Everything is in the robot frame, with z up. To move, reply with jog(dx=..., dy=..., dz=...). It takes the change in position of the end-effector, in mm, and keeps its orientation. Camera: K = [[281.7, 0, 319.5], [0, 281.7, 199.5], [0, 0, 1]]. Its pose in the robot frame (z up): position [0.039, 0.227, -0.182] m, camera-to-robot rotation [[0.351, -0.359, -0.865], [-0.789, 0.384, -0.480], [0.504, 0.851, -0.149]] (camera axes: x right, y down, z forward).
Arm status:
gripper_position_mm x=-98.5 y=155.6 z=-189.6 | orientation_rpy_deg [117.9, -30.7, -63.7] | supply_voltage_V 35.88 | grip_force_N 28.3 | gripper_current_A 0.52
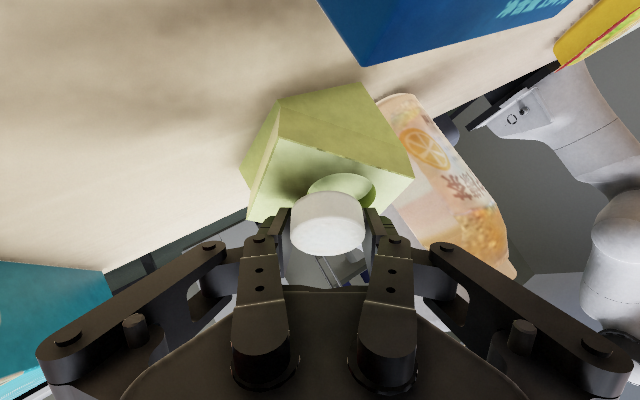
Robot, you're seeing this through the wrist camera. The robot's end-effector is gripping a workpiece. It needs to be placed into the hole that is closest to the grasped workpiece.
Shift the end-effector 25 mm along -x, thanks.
jog(dx=-25.0, dy=0.0, dz=0.0)

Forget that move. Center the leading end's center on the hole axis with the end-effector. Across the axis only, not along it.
jog(dx=2.0, dy=-7.5, dz=4.9)
